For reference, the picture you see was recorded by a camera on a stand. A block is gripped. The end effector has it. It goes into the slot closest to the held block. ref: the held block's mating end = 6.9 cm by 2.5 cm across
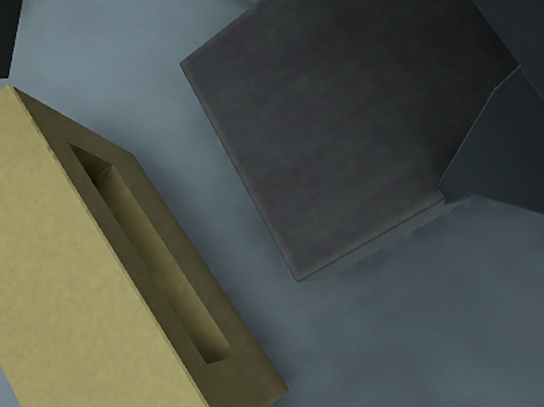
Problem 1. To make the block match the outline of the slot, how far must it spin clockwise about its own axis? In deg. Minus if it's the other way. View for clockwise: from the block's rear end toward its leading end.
-1
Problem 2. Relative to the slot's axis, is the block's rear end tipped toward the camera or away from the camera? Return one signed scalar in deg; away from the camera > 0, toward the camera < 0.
-9
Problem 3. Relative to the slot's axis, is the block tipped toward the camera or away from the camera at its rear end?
toward
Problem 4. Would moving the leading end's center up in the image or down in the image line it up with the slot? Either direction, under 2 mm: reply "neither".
neither
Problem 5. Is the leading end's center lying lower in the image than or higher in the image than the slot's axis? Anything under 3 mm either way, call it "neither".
neither
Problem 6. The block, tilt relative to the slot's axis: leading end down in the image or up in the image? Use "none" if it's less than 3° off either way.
up
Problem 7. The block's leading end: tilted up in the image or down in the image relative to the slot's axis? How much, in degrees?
up, 4°
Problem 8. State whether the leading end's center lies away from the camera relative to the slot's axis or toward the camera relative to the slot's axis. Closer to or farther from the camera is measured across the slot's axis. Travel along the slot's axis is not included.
away
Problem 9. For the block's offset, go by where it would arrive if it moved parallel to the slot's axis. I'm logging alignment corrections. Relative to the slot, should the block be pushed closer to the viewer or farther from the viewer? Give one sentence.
It should be pushed closer to the viewer.
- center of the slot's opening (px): (153, 250)
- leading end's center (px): (250, 174)
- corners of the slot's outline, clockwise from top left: (67, 141), (112, 164), (236, 355), (206, 364)
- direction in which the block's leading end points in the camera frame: [-0.80, 0.51, 0.33]
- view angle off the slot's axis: 74°
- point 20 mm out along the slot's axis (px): (210, 206)
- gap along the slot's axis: 33.3 mm
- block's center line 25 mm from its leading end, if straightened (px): (323, 117)
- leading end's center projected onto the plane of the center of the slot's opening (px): (159, 244)
